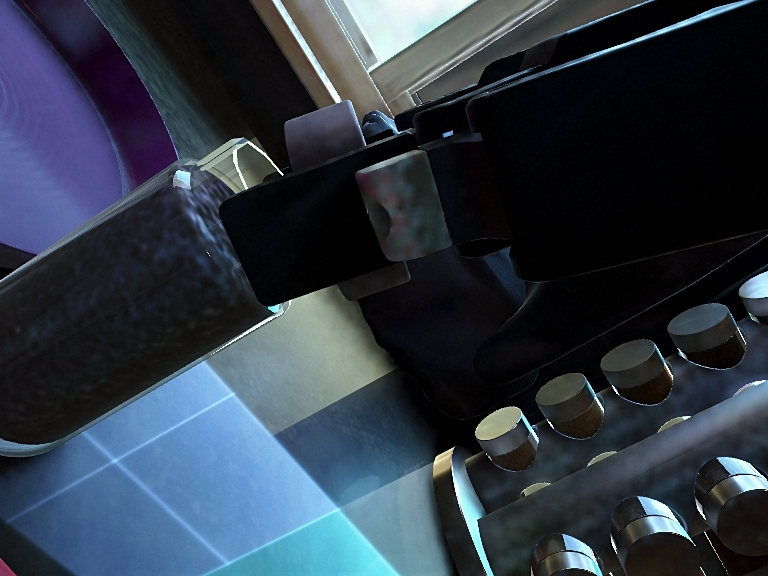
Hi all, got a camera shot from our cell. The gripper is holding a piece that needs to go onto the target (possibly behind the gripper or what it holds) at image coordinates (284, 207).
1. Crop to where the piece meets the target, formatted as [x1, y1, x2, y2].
[80, 80, 370, 370]
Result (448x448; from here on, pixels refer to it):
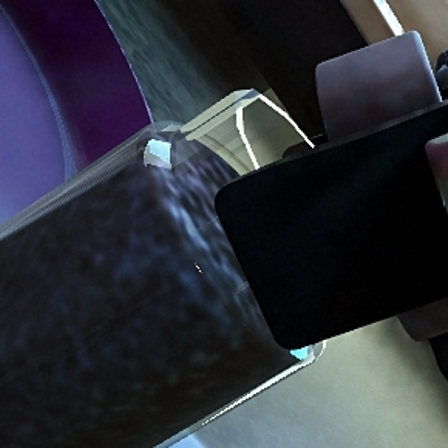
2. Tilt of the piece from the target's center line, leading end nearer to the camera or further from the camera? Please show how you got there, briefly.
If it were straight, the piece would be seen about 77° from end-on
It's seen about 83° from end-on
Its back end leans 83 - 77 = 6° further from the camera, so its leading end points nearer to the camera
So: Nearer
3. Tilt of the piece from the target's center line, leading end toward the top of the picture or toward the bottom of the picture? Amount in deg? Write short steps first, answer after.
Leading end at (370, 206)
10 mm back along its center line: (434, 184)
If it were straight, that would be at (427, 171)
The difference has a component of 14.8 px toward the bottom of the picture
At about 6.86 px/mm, that's 14.8 / 6.86 = 2.2 mm
Its back end leans asin(2.2 / 10) = 13° that way, so its leading end points toward the top of the picture
So: 13 degrees up
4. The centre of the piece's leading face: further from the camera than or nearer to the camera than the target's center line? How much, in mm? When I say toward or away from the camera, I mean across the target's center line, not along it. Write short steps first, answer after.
Leading end at (370, 206), target at (315, 197)
Gap along the axis ≈ 6.3 mm
Pushed straight on, it lands at (335, 228)
Its miss has a component of 0.4 px further from the camera
Scale that way ≈ 1.76 px/mm
Offset = 0.4 / 1.76 = 0.2 mm
So: 0.2 mm further
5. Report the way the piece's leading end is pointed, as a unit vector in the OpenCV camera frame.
[-0.95, 0.32, 0.05]
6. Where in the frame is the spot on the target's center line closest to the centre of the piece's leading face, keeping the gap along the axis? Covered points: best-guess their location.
(350, 175)
